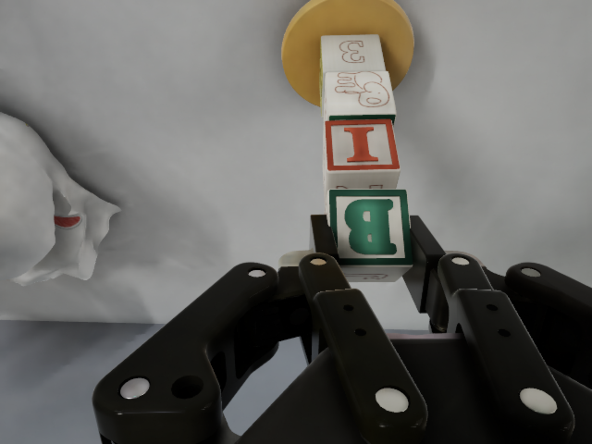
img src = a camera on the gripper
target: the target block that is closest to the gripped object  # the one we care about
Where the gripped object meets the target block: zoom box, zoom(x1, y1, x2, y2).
zoom(270, 120, 470, 320)
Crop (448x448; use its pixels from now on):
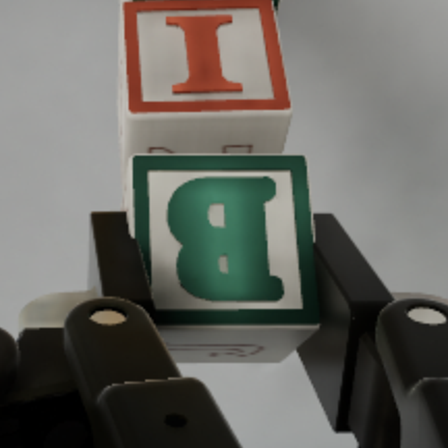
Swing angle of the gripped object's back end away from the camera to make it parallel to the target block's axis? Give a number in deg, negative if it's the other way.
-15
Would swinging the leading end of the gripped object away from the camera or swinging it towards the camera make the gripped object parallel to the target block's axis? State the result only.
Away
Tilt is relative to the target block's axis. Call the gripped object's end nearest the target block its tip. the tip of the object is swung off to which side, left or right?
right
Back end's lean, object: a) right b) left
b
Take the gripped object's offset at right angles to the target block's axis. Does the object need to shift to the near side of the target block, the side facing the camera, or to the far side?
far
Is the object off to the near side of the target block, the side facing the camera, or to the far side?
near
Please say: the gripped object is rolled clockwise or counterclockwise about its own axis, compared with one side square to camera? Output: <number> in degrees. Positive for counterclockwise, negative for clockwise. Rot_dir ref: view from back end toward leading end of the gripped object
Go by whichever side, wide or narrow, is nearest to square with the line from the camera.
-9
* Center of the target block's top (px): (202,165)
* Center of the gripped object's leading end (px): (206,184)
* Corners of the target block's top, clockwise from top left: (125,115), (295,110), (270,210), (122,213)
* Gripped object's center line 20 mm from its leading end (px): (211,290)
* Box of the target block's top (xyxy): [122, 110, 295, 213]
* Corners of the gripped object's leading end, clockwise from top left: (128,151), (309,151), (272,212), (118,212)
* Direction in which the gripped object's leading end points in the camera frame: [0.00, -0.95, 0.32]
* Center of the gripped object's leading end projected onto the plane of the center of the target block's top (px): (202,149)
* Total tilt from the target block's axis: 16°
